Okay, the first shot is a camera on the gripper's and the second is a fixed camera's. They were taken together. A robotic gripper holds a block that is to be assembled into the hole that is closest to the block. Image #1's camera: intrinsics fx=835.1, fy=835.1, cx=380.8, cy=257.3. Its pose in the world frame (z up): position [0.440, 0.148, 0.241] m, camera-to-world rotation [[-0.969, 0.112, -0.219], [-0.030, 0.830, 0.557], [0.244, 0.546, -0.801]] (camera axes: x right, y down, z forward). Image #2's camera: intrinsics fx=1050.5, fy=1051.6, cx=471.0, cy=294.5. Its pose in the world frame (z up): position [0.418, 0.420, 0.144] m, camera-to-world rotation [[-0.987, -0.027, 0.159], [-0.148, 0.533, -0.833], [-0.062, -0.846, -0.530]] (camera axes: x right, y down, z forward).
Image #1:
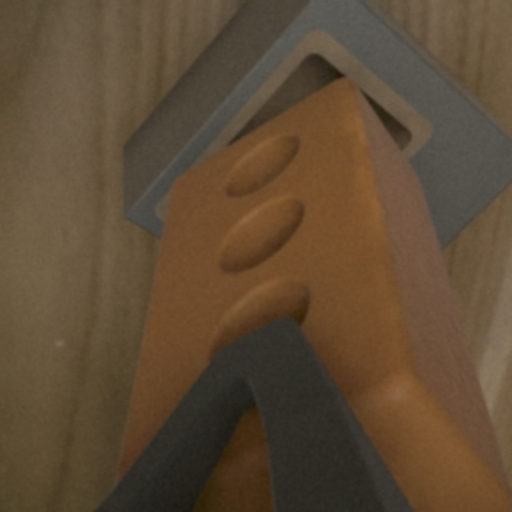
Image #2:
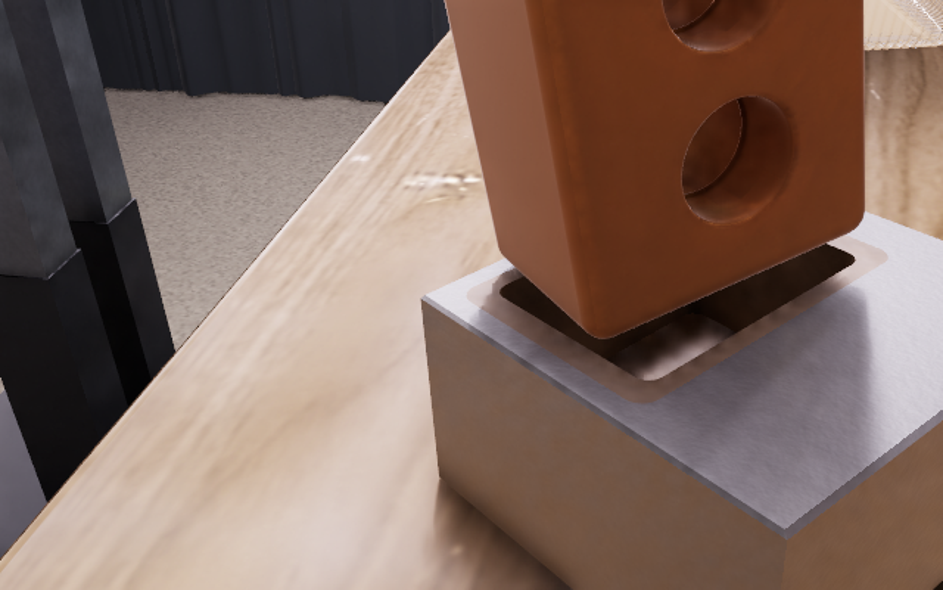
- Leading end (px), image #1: x=297, y=179
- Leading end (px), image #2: x=676, y=246
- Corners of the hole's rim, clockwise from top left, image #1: x=313, y=48, x=416, y=136, x=282, y=275, x=172, y=206
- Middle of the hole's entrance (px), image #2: x=678, y=274
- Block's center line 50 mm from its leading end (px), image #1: x=303, y=294
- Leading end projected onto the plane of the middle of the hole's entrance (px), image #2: x=675, y=273
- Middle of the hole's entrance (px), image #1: x=296, y=170
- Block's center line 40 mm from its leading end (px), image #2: x=651, y=31
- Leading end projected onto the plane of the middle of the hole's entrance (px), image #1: x=294, y=169
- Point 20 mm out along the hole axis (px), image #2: x=683, y=174

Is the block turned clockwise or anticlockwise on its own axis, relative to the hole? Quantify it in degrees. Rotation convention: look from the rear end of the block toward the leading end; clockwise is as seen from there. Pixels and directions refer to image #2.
Clockwise, 14°

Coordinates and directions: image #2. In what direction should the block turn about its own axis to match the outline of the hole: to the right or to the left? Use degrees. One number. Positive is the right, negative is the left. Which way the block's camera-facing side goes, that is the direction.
14
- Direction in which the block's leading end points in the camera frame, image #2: [0.20, 0.83, 0.52]

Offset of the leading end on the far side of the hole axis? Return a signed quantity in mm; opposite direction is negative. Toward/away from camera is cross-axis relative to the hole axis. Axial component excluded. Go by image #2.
0.5

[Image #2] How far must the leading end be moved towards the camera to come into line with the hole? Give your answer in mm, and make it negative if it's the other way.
0.5

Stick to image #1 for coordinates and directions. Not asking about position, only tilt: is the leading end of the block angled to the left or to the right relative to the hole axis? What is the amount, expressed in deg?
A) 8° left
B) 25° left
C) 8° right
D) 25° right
C

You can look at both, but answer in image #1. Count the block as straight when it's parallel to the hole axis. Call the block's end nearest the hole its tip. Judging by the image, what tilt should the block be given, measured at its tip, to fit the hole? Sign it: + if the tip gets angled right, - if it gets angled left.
-8°

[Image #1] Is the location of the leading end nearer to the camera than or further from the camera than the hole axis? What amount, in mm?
Nearer, 0.6 mm
